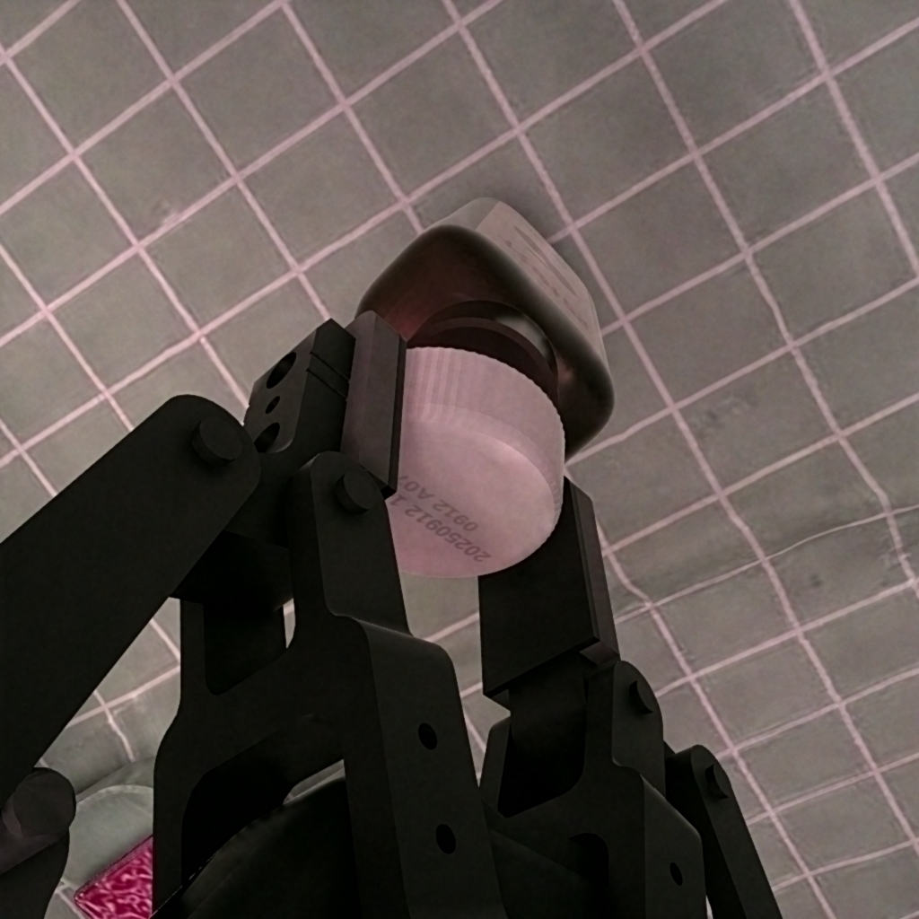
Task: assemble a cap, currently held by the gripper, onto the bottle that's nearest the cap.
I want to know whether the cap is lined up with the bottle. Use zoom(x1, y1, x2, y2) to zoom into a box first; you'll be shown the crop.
zoom(300, 330, 740, 770)
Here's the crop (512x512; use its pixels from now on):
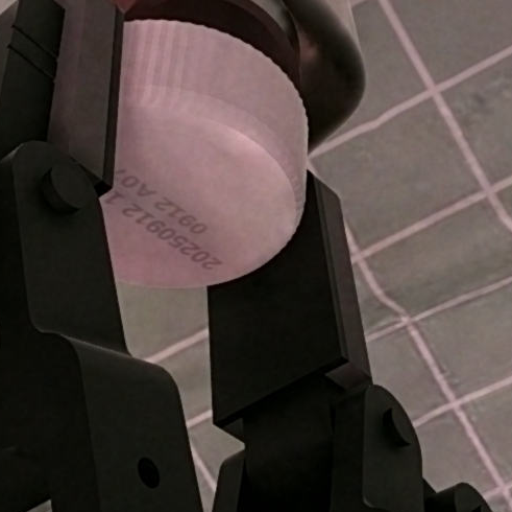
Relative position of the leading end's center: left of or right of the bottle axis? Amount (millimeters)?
left, 2.5 mm
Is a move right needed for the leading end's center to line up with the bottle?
yes
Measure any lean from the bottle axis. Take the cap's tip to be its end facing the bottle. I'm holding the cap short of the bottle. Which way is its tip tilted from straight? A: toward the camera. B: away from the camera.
A
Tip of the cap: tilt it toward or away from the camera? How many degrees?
Away, 26°
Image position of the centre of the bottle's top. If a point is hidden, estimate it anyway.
x=197, y=87
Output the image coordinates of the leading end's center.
x=167, y=126
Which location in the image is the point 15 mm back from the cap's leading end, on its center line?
x=156, y=203
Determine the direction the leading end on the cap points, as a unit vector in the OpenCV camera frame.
[0.09, -0.73, 0.68]
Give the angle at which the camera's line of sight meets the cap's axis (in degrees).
46 deg
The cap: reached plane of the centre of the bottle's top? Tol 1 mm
no
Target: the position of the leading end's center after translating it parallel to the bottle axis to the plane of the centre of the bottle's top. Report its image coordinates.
x=182, y=87
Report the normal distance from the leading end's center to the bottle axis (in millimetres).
2.6 mm
